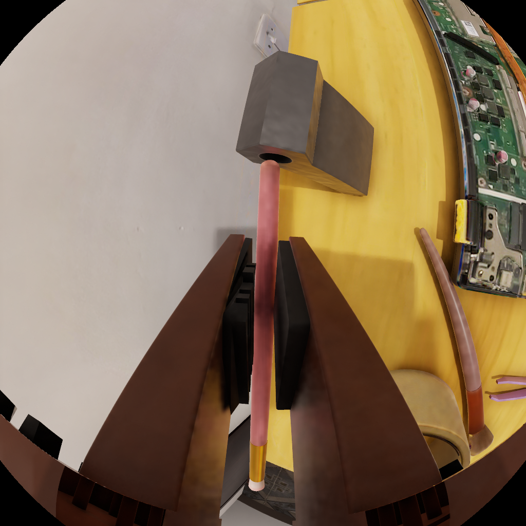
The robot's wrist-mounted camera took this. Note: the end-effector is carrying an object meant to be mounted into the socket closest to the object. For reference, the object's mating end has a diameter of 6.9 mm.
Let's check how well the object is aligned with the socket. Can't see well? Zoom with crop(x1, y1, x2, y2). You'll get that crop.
crop(220, 140, 320, 240)
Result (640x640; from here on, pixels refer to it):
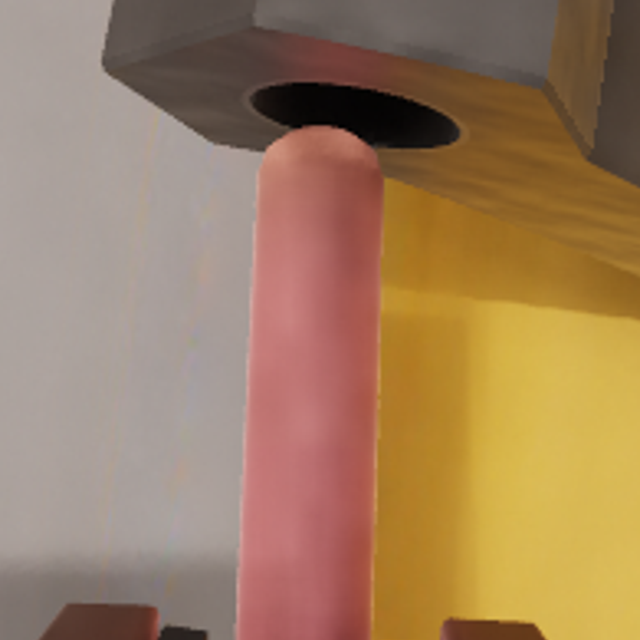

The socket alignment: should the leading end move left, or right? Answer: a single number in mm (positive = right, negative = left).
1.6

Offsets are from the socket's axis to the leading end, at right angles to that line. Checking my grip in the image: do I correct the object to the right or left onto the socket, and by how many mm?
Right, 1.6 mm

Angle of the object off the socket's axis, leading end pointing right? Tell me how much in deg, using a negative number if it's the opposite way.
-7

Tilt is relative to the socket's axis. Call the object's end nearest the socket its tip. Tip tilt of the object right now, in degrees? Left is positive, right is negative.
+7°

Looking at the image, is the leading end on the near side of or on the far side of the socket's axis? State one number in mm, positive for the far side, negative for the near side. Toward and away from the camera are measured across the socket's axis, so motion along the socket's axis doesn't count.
0.0

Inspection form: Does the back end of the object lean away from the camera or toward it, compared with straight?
The back end leans 9° toward the camera.
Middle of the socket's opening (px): (355, 117)
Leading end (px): (321, 135)
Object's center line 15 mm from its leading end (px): (312, 399)
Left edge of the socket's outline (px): (250, 100)
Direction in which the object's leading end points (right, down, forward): [0.04, -1.00, -0.04]
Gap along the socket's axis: 1.4 mm
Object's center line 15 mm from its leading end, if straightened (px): (275, 402)
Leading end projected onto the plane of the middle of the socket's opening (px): (325, 112)
